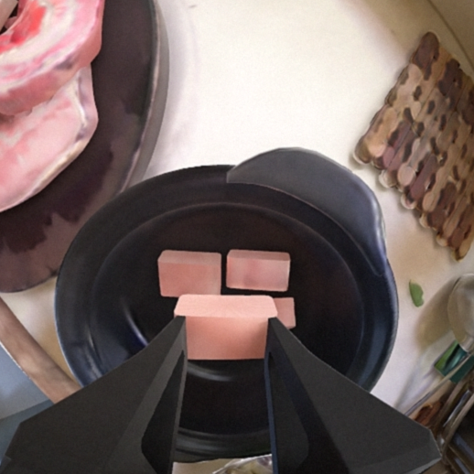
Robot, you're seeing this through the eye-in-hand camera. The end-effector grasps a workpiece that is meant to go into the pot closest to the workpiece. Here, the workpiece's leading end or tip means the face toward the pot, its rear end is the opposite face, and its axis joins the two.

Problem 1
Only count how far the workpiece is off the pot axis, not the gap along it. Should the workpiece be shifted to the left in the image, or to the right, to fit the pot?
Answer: It should be shifted to the left.
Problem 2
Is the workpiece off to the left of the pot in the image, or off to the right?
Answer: It's off to the right.
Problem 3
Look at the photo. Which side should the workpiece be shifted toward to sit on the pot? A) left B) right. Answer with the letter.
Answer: A
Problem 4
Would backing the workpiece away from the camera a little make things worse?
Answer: No
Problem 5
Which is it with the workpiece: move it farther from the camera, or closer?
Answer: Move it farther from the camera, 28 mm.
